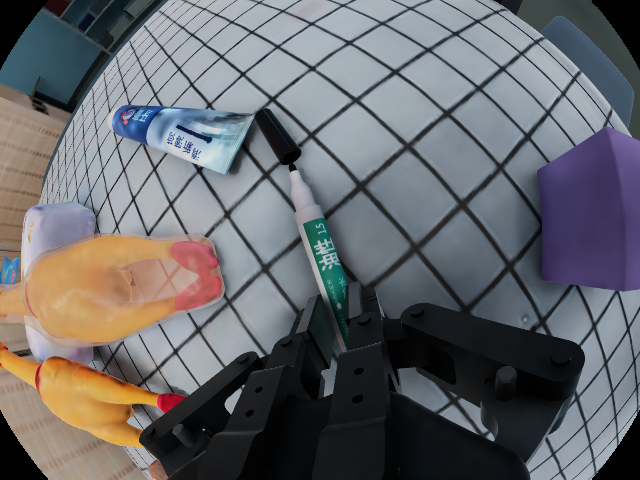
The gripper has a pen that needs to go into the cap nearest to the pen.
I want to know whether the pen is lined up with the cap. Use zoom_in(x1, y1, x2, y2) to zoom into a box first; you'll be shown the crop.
zoom_in(250, 130, 350, 230)
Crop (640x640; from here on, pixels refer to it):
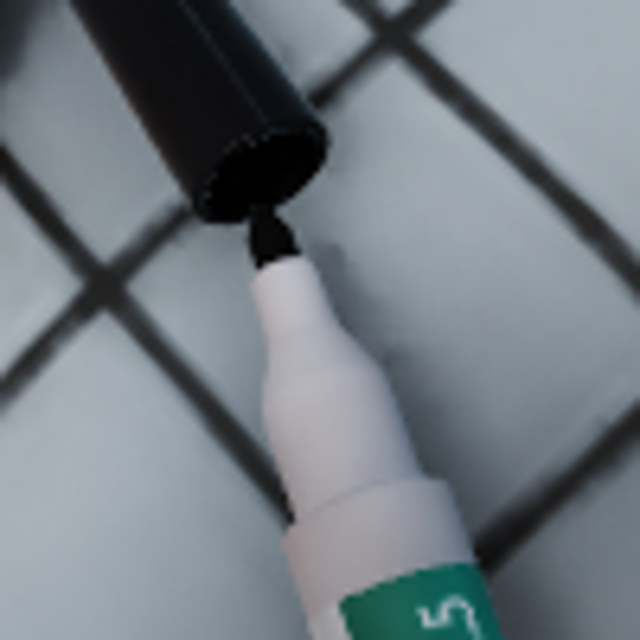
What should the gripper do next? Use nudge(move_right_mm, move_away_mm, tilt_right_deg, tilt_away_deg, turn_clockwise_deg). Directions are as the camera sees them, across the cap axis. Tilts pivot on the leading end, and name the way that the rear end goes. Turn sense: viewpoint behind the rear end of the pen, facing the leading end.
nudge(2.0, 2.2, 12, 0, 0)
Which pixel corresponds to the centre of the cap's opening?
(263, 175)
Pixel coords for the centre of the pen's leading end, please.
(259, 208)
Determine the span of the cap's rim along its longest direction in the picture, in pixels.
125
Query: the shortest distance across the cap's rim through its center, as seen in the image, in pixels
61
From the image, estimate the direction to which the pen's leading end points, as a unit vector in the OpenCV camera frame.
[-0.33, -0.93, 0.16]
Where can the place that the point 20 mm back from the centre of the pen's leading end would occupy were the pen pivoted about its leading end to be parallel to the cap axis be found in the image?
(368, 375)
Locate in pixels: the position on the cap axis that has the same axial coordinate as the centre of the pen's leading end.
(283, 206)
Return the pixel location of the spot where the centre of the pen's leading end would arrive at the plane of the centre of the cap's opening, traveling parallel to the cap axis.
(239, 177)
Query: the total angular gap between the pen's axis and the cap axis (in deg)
12.3
